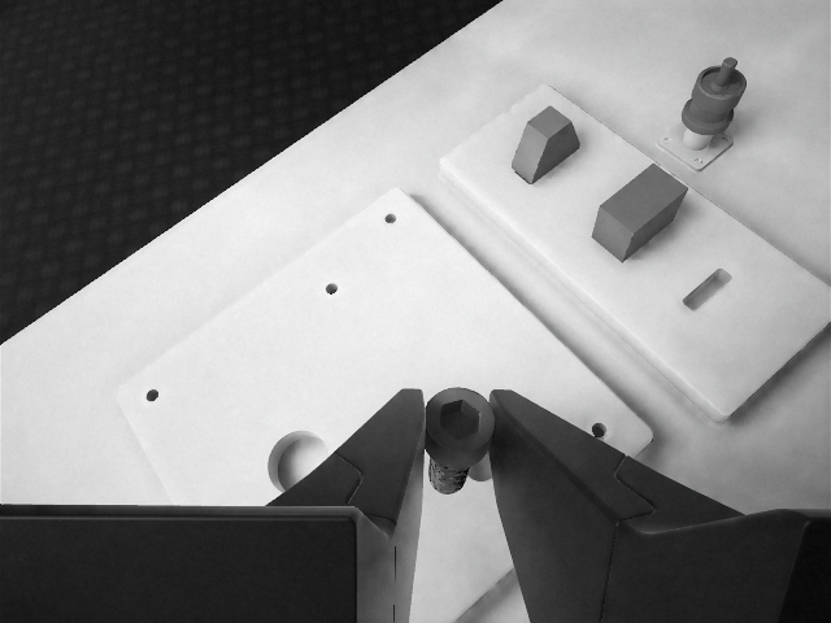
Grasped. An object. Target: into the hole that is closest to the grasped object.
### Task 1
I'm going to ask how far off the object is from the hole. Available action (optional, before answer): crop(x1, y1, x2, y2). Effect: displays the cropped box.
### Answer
crop(380, 430, 560, 610)
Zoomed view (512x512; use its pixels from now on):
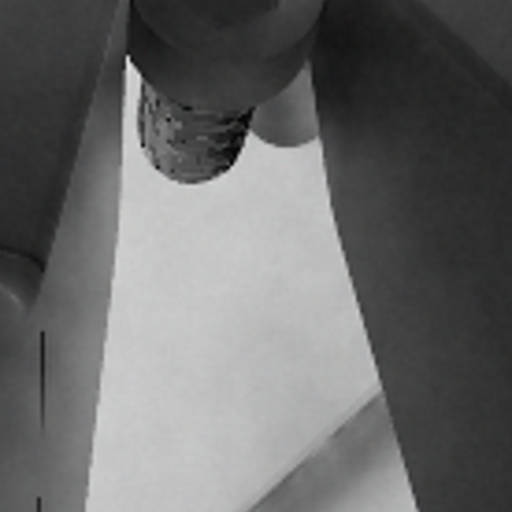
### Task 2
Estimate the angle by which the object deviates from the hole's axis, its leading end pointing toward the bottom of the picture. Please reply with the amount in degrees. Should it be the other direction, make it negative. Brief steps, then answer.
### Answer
Leading end at (190, 129)
20 mm back along its center line: (214, 20)
If it were straight, that would be at (164, 80)
The difference has a component of 60.2 px toward the top of the picture
At about 15.28 px/mm, that's 60.2 / 15.28 = 3.9 mm
Its top leans asin(3.9 / 20) = 11° that way, so its leading end points toward the bottom of the picture
So: 11
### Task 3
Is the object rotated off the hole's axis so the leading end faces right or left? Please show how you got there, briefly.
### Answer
Leading end at (190, 129)
20 mm back along its center line: (214, 20)
If it were straight, that would be at (164, 80)
The difference has a component of 51.2 px right
At about 15.26 px/mm, that's 51.2 / 15.26 = 3.4 mm
Its top leans asin(3.4 / 20) = 10° that way, so its leading end points left
So: left
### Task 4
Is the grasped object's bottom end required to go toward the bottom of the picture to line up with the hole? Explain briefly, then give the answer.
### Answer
Leading end at (190, 129), hole at (288, 96)
Gap along the axis ≈ 24.8 mm
Pushed straight in, it lands at (213, 174)
Its miss has a component of 76.7 px toward the bottom of the picture
Scale that way ≈ 11.34 px/mm
Offset = 76.7 / 11.34 = 6.8 mm
So: no
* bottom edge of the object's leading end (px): (192, 184)
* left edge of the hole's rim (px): (238, 97)
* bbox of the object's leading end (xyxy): [135, 78, 244, 183]
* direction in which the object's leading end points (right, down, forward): [-0.04, 0.60, 0.80]
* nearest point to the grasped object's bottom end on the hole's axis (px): (278, 38)
